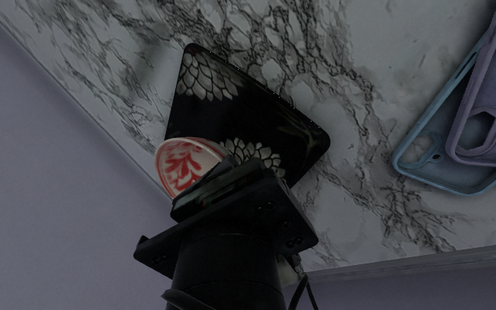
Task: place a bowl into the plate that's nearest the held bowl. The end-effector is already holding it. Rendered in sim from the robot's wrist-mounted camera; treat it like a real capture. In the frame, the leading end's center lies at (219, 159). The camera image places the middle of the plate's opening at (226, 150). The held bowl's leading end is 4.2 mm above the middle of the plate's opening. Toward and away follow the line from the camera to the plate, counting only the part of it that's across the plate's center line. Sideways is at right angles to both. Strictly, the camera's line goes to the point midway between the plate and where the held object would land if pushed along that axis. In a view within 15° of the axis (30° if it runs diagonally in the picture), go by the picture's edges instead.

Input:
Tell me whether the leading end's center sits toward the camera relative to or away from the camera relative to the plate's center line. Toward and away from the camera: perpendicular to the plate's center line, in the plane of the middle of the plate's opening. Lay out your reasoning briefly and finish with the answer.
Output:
Leading end at (219, 159), plate at (226, 150)
Gap along the axis ≈ 4.2 mm
Pushed straight in, it lands at (220, 157)
Its miss has a component of 9.5 px away from the camera
Scale that way ≈ 0.53 px/mm
Offset = 9.5 / 0.53 = 17.9 mm
Answer: away
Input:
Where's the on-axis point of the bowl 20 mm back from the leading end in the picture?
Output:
(211, 167)
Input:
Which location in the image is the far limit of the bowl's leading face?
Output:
(210, 167)
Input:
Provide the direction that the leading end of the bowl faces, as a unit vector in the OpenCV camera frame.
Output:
[0.39, -0.50, 0.78]
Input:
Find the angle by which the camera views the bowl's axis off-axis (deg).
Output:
46
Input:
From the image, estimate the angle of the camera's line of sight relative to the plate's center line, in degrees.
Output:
42
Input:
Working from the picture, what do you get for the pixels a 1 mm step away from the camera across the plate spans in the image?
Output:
0.6
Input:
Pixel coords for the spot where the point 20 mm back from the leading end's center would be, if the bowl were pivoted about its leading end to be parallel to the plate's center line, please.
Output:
(211, 166)
